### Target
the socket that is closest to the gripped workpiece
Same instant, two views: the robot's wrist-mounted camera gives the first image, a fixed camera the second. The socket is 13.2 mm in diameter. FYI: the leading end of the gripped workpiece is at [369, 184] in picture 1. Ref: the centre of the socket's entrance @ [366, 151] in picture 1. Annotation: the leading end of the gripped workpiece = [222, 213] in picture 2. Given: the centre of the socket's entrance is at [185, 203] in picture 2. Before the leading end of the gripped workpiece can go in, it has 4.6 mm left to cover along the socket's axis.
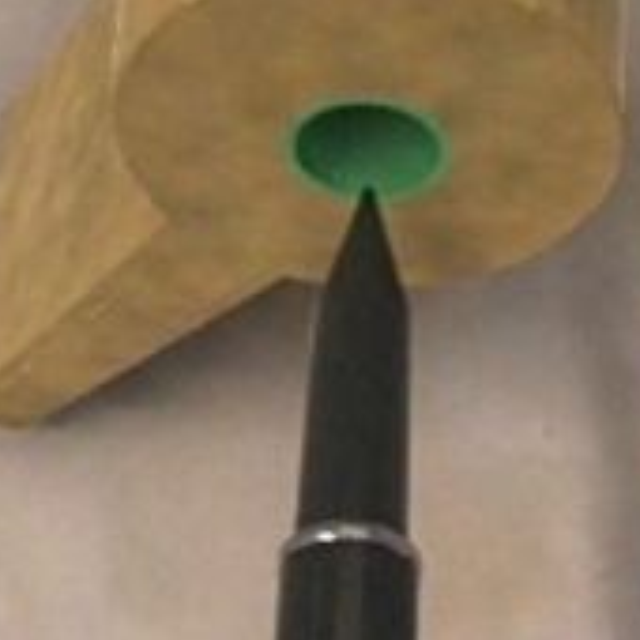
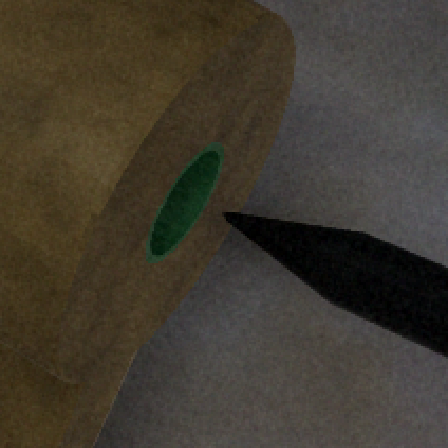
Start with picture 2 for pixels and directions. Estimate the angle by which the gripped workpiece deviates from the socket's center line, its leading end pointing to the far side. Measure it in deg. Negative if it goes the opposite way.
11
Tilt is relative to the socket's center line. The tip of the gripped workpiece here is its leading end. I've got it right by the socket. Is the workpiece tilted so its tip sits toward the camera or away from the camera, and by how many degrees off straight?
Tip away from the camera, 11°
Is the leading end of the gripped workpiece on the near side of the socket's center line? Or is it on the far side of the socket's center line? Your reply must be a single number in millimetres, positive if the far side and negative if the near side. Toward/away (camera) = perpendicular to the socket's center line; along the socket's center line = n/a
-1.2
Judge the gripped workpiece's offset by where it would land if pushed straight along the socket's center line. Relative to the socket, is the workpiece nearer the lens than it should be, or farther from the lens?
Nearer
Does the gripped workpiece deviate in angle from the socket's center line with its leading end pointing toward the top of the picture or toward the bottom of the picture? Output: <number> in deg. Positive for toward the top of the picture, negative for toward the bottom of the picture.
-6
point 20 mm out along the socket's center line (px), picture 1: [356, 348]
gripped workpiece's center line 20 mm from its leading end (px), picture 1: [360, 357]
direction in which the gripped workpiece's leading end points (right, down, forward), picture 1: [0.03, -0.86, 0.50]
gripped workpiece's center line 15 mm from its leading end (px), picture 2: [340, 265]
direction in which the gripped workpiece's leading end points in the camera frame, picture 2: [-0.88, -0.36, 0.31]
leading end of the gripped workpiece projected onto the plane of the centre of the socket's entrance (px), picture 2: [187, 193]
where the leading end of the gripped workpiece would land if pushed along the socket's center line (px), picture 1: [371, 140]
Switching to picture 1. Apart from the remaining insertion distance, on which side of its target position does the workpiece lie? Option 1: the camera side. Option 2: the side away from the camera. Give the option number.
1
